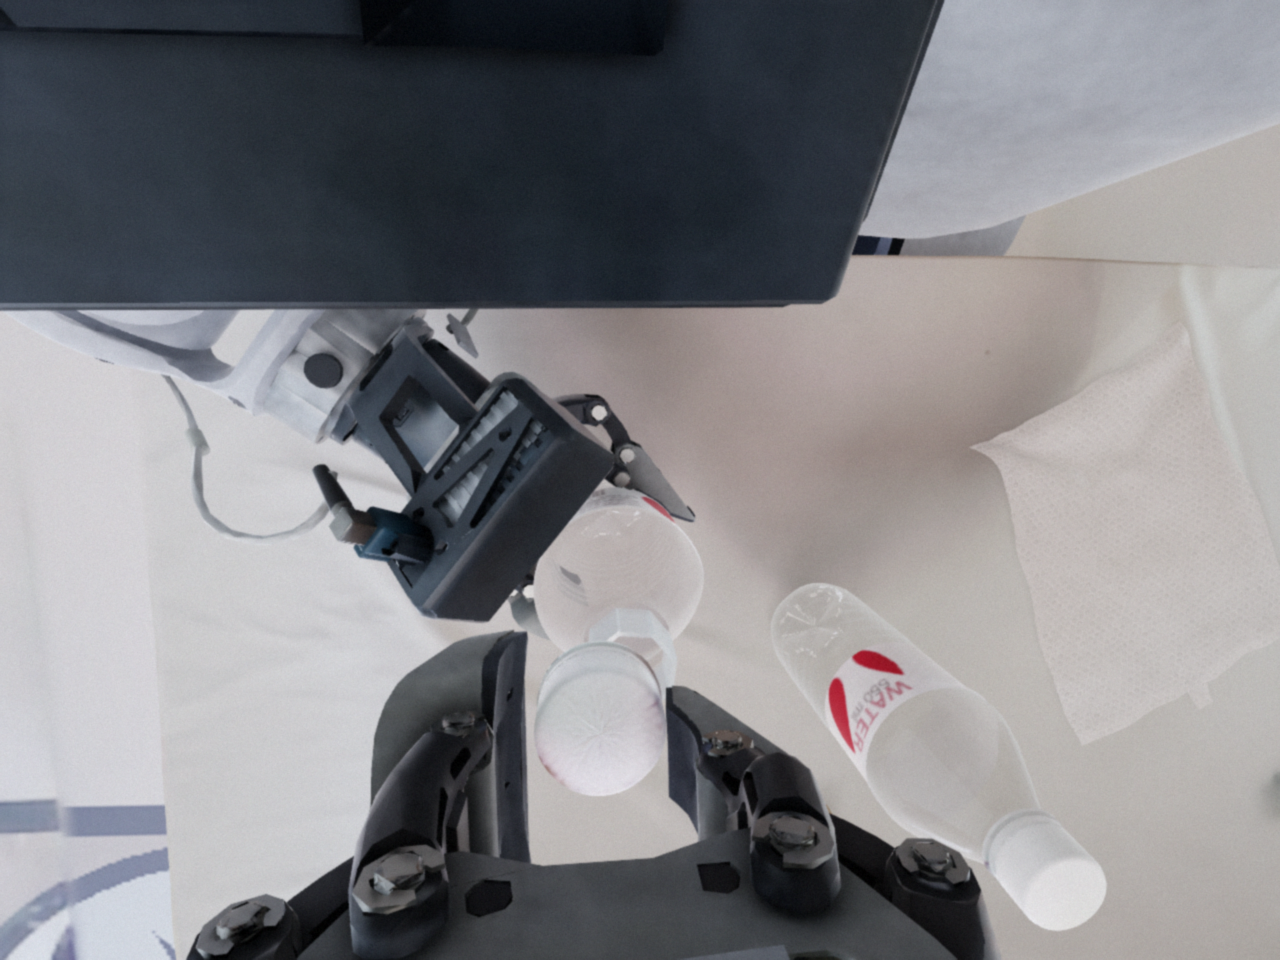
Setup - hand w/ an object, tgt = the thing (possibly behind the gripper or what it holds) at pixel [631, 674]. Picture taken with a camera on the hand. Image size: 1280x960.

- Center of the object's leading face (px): (599, 701)
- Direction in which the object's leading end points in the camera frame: [-0.08, -0.04, 1.00]
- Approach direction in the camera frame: [-0.08, -0.18, 0.98]
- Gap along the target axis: 10 mm
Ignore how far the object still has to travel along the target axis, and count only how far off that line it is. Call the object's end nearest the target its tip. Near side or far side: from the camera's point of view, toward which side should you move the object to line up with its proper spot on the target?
Near side
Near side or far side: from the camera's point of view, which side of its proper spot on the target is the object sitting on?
Far side
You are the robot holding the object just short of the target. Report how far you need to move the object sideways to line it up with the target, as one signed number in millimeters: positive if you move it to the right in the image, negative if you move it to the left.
+9 mm
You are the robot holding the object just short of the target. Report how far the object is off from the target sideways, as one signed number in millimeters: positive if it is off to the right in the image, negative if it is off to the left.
-9 mm
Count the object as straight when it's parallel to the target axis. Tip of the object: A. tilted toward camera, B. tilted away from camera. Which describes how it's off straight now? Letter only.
B
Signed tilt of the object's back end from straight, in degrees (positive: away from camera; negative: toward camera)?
-8°
